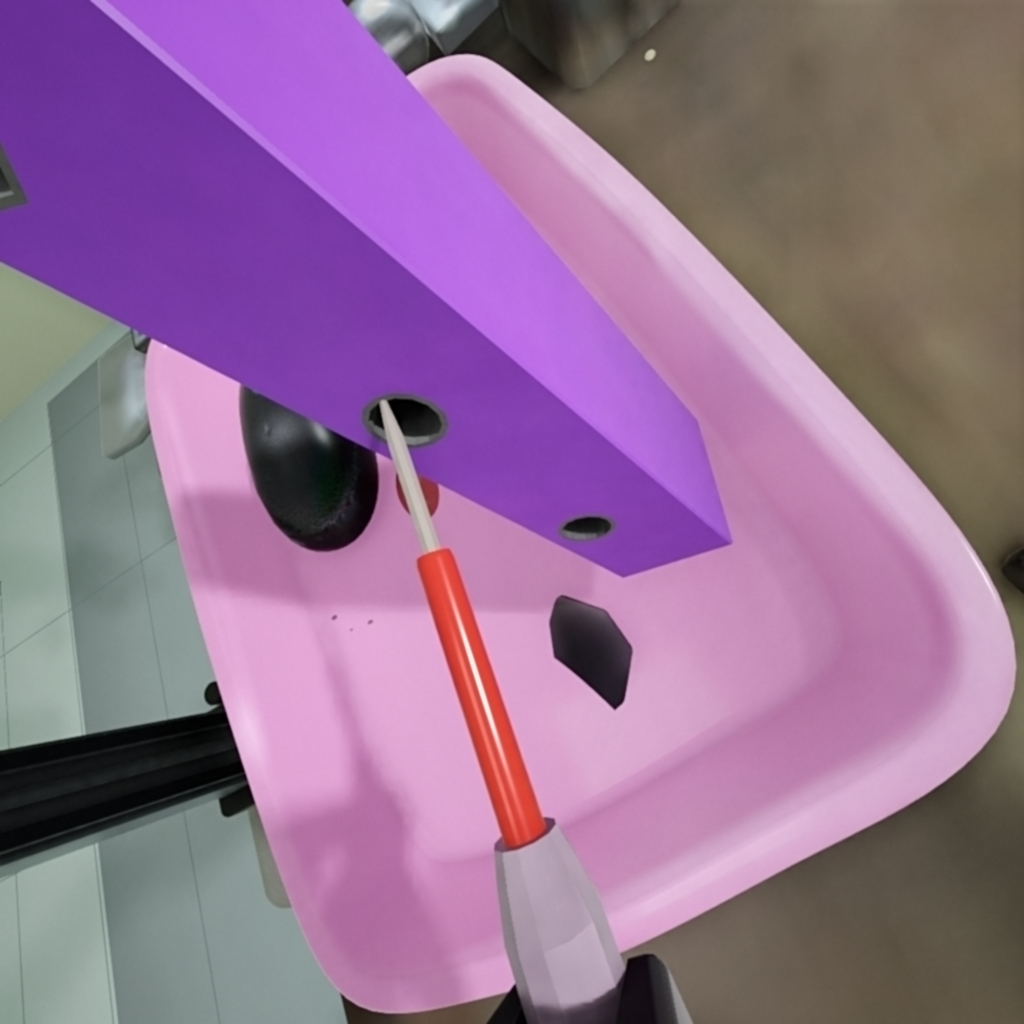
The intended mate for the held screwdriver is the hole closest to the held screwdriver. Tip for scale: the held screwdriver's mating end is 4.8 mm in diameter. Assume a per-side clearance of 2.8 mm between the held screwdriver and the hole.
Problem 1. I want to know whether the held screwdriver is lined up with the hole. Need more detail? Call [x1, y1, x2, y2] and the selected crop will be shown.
[250, 310, 580, 640]
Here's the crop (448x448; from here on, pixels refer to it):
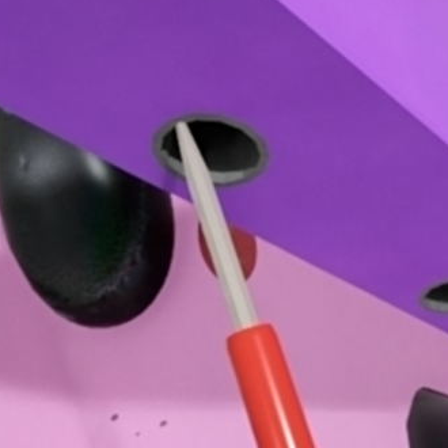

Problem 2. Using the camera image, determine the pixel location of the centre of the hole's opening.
(211, 153)

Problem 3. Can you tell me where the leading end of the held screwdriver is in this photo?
(180, 125)

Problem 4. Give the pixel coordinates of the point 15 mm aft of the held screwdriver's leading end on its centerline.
(225, 262)

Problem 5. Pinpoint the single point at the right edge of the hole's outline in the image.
(259, 159)

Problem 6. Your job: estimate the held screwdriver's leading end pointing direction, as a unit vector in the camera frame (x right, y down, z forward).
[-0.34, -0.91, 0.25]

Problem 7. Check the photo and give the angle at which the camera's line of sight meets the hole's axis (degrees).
51°

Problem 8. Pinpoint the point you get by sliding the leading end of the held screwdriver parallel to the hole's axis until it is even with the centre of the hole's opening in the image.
(181, 116)

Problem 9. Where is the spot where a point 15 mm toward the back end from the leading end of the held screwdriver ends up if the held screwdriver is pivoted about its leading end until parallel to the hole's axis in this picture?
(166, 256)

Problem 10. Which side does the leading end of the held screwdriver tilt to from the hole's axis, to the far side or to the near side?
near side

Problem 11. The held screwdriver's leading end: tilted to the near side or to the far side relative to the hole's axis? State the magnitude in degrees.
near side, 9°

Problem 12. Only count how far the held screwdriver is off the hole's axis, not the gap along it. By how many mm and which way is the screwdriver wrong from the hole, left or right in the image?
3.3 mm left

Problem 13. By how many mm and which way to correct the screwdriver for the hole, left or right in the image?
3.3 mm right

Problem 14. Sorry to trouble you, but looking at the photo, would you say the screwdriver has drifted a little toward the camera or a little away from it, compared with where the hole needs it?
toward

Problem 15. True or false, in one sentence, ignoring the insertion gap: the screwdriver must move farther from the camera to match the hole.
True, it must move farther from the camera.

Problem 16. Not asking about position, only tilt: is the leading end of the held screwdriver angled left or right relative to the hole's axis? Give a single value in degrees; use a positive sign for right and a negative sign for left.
-21
